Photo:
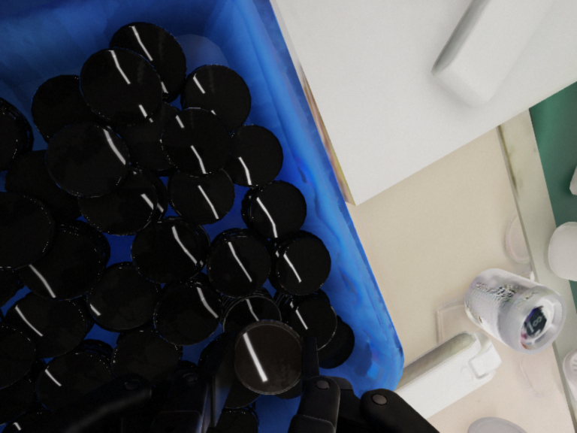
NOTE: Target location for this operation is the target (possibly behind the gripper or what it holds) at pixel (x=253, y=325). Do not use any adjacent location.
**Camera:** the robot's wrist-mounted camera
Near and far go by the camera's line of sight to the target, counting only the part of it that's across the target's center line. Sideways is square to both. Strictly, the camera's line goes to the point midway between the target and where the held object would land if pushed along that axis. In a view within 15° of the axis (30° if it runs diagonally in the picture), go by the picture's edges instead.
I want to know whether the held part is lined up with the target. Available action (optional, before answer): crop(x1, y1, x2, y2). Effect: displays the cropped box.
crop(160, 220, 340, 400)
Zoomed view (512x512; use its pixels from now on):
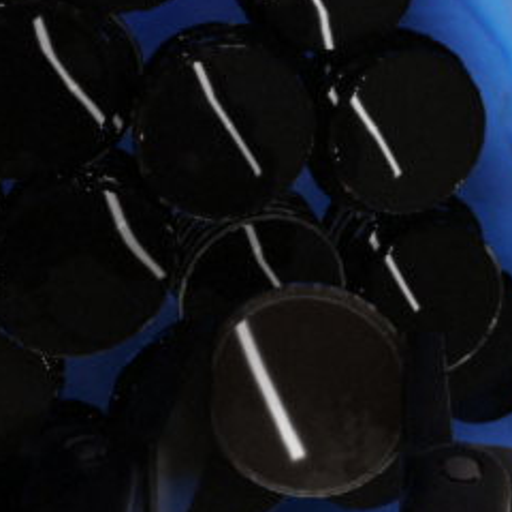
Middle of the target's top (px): (265, 299)
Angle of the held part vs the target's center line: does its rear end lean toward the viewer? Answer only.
Yes
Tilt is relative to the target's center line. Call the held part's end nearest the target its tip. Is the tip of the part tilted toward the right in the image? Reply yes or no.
yes
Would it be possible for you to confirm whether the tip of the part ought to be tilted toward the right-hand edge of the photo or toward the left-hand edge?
It ought to be tilted toward the left-hand edge.
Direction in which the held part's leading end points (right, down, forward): [0.06, -0.05, 1.00]
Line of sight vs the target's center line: 30°
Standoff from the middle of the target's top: 35.2 mm
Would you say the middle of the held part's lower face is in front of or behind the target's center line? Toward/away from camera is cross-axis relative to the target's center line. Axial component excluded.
In front
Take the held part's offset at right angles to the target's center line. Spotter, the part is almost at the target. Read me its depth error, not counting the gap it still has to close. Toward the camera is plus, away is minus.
+1.6 mm
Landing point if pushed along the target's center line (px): (265, 292)
